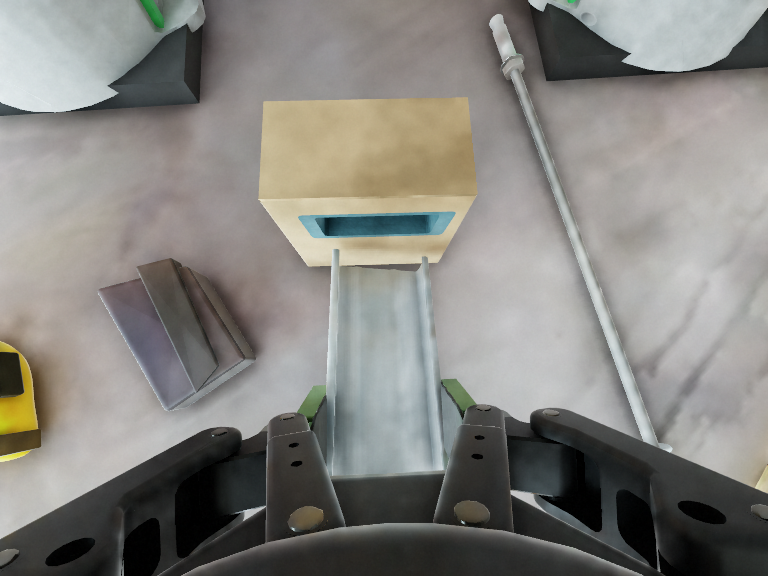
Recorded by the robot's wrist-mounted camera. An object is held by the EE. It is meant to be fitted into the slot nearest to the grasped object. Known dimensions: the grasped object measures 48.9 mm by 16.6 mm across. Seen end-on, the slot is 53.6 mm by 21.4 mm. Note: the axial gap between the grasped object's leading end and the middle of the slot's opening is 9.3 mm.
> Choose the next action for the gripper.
Tilt the object's back end 14.4 degrees away from the viewer, pivoting on its leading end. Roll it 11.5 degrees anticlockwise, as seen from its back end. Shift the object 24.1 mm toward the viewer. Then push it straight in.

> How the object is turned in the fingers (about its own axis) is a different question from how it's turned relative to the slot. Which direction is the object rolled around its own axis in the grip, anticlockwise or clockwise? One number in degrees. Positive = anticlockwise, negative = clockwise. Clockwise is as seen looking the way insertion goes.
-12.5

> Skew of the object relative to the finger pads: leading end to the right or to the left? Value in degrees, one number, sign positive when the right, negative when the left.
0.6
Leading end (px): (378,261)
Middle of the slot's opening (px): (377,226)
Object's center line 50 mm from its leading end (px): (381,355)
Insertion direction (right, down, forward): [-0.03, -0.98, 0.22]
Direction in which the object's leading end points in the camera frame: [-0.03, -0.89, 0.45]
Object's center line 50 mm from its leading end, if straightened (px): (381,359)
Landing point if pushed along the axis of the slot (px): (378,244)
